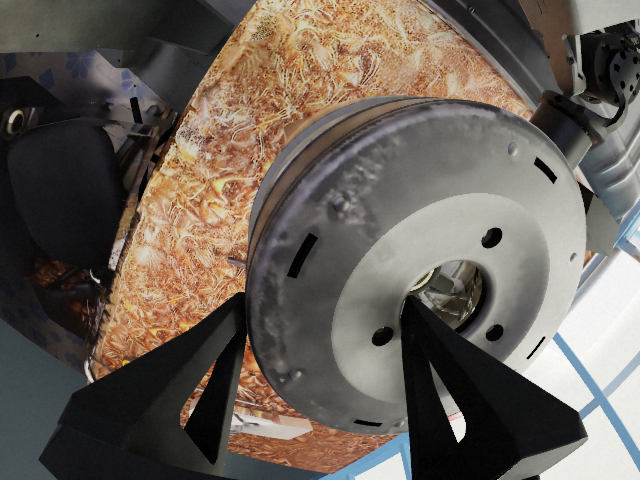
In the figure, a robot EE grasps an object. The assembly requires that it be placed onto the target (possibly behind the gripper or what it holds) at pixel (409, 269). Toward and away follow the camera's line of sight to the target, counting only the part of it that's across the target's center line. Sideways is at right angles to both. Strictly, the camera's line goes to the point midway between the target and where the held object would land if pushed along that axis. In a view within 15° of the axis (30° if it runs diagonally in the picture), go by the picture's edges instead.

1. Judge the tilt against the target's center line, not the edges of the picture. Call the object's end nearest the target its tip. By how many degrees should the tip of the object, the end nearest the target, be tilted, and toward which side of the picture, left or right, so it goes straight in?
6° to the right

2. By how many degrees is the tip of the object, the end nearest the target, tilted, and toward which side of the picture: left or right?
6° to the left

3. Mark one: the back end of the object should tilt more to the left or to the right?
left

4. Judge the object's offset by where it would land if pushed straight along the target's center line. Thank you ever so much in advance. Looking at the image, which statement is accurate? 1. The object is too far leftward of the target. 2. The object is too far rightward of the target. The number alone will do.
2

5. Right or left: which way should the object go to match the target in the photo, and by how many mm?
Left, 4 mm

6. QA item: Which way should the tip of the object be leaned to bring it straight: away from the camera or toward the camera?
The tip should be leaned 2° toward the camera.

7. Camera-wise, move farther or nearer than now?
Nearer
